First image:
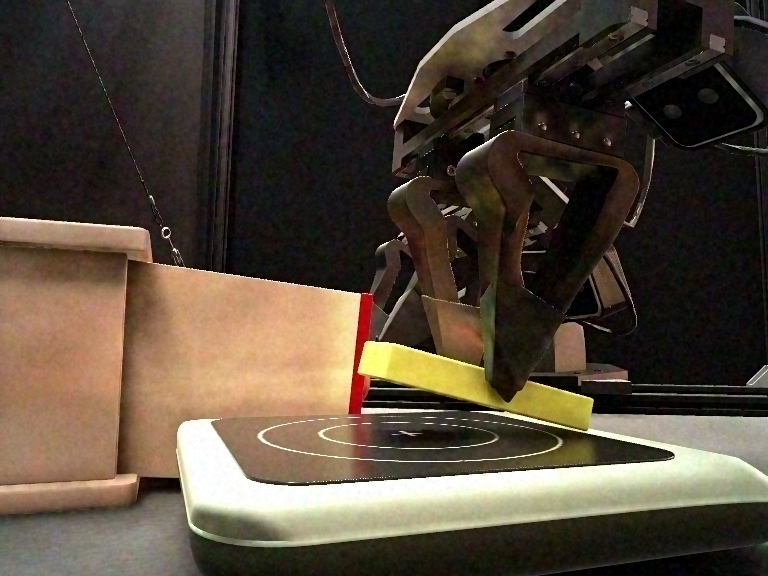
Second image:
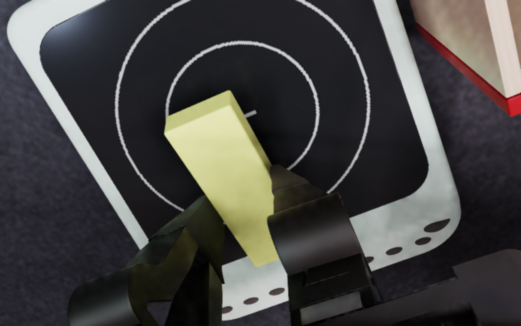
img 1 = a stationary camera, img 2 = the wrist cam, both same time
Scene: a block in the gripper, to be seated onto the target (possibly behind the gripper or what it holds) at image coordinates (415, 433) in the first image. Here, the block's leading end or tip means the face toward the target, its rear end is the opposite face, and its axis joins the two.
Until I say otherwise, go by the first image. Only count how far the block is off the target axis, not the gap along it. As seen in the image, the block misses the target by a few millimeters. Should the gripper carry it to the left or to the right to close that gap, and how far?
To the left, 19.8 mm
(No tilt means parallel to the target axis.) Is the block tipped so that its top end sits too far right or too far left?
right
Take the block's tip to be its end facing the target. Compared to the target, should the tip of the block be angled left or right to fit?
Right.
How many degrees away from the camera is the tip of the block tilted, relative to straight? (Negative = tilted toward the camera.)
-4.7°
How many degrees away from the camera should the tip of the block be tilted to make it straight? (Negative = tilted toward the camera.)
4.7°
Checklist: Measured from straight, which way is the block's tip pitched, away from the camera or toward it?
The tip is pitched 4.7° toward the camera.
